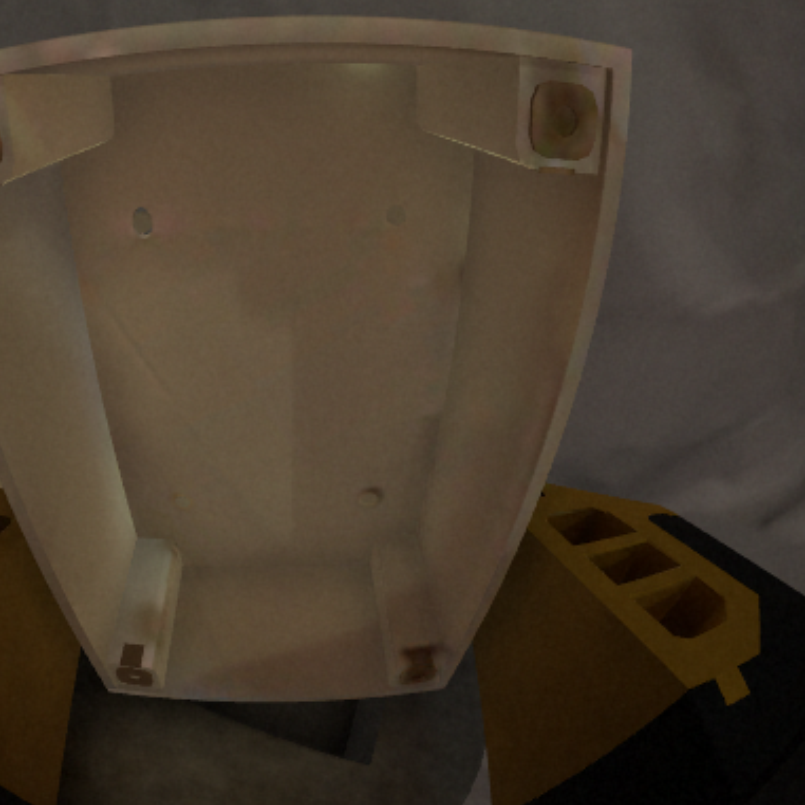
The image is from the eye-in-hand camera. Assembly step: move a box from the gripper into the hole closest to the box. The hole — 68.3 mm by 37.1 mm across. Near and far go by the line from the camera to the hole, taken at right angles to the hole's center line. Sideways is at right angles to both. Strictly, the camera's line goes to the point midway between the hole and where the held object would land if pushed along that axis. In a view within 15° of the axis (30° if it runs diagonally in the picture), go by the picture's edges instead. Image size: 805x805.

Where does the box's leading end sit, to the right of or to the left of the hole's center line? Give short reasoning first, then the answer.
Leading end at (276, 628), hole at (254, 653)
Gap along the axis ≈ 14.0 mm
Pushed straight in, it lands at (261, 654)
Its miss has a component of 7.1 px to the right
Scale that way ≈ 4.2 px/mm
Offset = 7.1 / 4.2 = 1.7 mm
=> right

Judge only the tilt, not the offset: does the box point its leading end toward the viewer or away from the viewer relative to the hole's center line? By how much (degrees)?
away, 7 degrees

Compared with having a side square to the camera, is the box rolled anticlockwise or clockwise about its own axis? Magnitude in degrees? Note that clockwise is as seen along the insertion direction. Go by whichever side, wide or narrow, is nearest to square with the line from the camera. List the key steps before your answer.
Across its leading end, its midline runs from (123, 622) to (429, 618)
Square to the camera, that would run from (123, 623) to (429, 617)
So it's rolled about 0°
=> 0 degrees

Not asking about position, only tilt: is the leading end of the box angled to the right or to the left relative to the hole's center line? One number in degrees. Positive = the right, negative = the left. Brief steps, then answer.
Leading end at (276, 628)
50 mm back along its center line: (274, 472)
If it were straight, that would be at (357, 473)
The difference has a component of 74.7 px to the left
At about 6.54 px/mm, that's 74.7 / 6.54 = 11.4 mm
Its back end leans asin(11.4 / 50) = 13° that way, so its leading end points to the right
=> 13

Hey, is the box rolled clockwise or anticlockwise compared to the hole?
anticlockwise

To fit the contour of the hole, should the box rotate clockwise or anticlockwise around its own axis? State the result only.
clockwise

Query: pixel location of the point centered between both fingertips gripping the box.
(275, 501)

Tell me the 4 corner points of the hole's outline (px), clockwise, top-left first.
(159, 544), (399, 639), (370, 765), (85, 649)

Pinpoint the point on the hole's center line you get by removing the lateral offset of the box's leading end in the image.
(268, 627)

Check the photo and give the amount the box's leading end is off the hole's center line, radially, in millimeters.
1.8 mm
